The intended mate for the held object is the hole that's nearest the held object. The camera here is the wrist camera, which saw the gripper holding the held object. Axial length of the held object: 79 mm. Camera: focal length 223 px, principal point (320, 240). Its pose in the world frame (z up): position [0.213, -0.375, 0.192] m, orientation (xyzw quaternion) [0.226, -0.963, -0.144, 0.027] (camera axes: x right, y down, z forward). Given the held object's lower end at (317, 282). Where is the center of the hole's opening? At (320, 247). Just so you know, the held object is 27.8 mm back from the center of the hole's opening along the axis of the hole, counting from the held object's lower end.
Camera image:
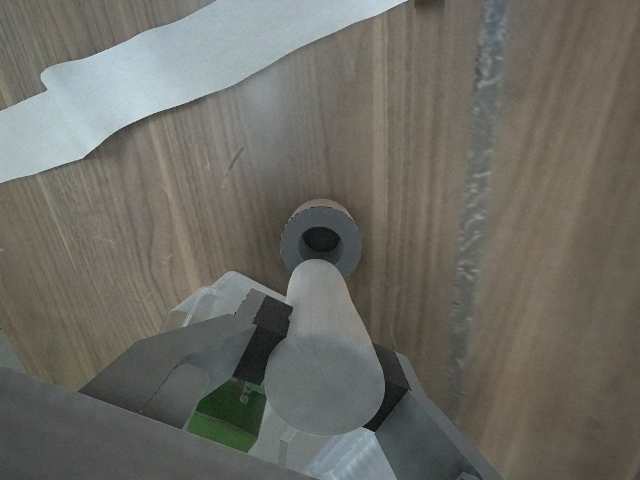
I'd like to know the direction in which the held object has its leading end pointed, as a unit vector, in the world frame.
[-0.02, 0.15, -0.99]
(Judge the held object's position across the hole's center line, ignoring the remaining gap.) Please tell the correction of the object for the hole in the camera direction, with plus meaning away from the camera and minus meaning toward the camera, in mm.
-12.3 mm
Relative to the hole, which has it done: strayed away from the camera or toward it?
away
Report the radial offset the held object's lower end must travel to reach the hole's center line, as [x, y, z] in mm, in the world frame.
[3.6, -11.9, 0.0]
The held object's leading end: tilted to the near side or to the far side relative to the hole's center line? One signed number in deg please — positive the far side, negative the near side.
+8.4
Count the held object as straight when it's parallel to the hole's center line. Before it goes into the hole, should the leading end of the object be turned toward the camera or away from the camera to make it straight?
toward
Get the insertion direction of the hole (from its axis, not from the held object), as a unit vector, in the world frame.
[0.00, 0.00, -1.00]
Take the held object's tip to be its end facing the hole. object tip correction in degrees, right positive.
2.7
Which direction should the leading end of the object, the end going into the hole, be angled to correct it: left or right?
right
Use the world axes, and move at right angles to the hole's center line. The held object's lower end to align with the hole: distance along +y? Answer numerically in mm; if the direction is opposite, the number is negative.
-11.9
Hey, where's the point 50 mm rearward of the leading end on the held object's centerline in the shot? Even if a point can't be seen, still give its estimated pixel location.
(320, 326)
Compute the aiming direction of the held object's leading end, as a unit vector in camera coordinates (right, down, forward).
[-0.04, -0.15, 0.99]
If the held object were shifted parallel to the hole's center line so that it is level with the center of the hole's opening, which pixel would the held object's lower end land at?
(318, 263)
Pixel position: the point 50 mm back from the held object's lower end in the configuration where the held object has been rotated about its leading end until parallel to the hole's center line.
(313, 343)
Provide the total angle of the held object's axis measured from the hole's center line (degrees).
8.8°
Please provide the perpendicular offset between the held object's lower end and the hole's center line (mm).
12.4 mm
